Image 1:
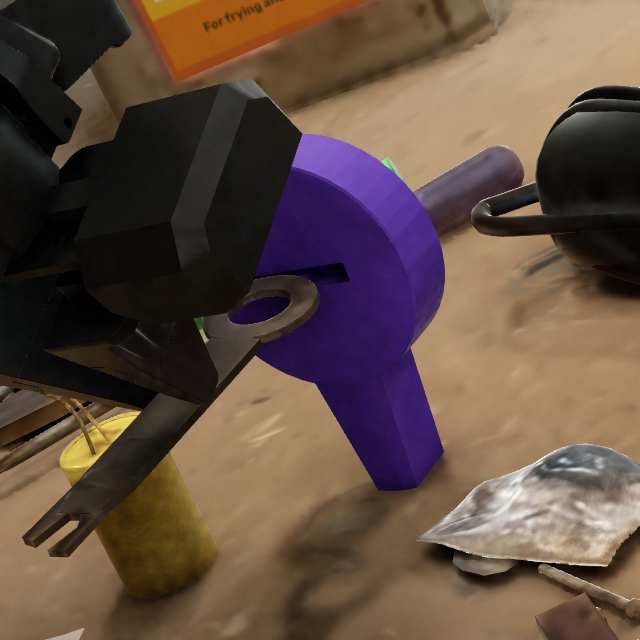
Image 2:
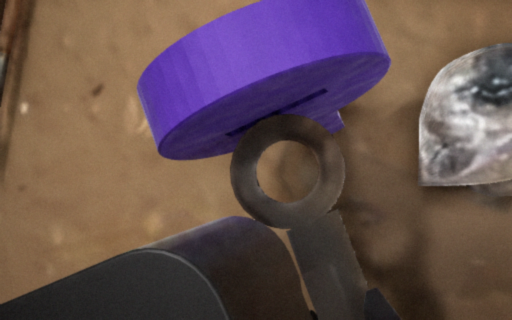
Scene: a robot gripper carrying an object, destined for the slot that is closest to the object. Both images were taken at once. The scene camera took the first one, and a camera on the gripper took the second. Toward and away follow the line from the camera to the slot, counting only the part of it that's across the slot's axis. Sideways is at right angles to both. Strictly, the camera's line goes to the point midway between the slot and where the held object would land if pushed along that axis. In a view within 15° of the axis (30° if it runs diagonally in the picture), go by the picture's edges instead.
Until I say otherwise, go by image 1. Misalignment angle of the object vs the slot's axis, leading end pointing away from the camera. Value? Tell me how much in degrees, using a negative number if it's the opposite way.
-1
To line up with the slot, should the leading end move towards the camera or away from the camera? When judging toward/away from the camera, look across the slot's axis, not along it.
towards
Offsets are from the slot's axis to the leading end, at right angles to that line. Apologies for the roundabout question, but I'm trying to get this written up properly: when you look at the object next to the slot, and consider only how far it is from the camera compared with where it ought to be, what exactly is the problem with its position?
It's too far from the camera
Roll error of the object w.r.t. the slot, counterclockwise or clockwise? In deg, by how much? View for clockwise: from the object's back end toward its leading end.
clockwise, 9°
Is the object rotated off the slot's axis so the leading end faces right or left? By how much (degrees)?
left, 1°
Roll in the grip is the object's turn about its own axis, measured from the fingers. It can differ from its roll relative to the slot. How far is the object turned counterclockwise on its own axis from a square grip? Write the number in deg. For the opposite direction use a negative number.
-10
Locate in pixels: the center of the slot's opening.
[299, 279]
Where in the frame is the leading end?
[289, 278]
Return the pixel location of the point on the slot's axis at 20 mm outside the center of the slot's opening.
[270, 310]
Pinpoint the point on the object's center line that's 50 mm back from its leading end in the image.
[213, 362]
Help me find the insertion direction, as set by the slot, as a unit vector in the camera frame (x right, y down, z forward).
[0.47, -0.52, 0.71]
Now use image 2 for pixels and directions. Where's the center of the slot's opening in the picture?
[275, 113]
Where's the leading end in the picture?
[266, 118]
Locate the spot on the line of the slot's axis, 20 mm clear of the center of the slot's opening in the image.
[296, 166]
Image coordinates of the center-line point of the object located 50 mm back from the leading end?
[319, 255]
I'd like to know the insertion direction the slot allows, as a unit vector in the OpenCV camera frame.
[-0.35, -0.92, 0.17]
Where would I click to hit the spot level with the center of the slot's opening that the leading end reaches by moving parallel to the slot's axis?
[265, 117]
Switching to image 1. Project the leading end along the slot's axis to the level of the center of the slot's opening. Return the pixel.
[290, 277]
